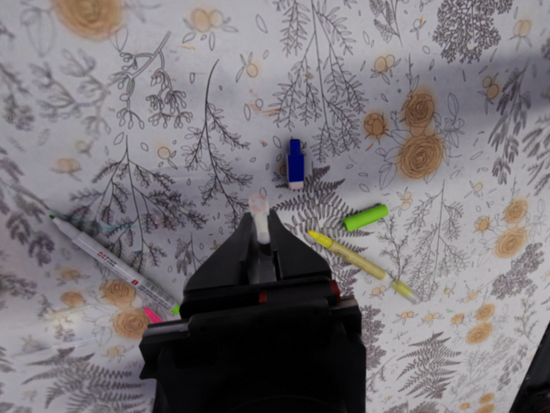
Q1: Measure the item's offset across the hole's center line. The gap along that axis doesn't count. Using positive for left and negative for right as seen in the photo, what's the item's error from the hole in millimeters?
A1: +5 mm
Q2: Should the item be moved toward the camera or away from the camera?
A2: toward the camera
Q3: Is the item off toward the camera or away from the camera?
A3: away from the camera
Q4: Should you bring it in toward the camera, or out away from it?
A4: In toward the camera
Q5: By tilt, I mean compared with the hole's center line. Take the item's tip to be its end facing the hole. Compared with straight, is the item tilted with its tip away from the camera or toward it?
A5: It's tilted with its tip away from the camera.
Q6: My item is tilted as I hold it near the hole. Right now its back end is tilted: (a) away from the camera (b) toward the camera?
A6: b
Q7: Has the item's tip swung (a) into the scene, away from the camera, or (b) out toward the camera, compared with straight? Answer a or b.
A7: a
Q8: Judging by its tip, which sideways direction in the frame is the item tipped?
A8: Right
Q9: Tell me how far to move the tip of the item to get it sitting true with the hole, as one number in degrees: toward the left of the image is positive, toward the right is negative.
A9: 11°
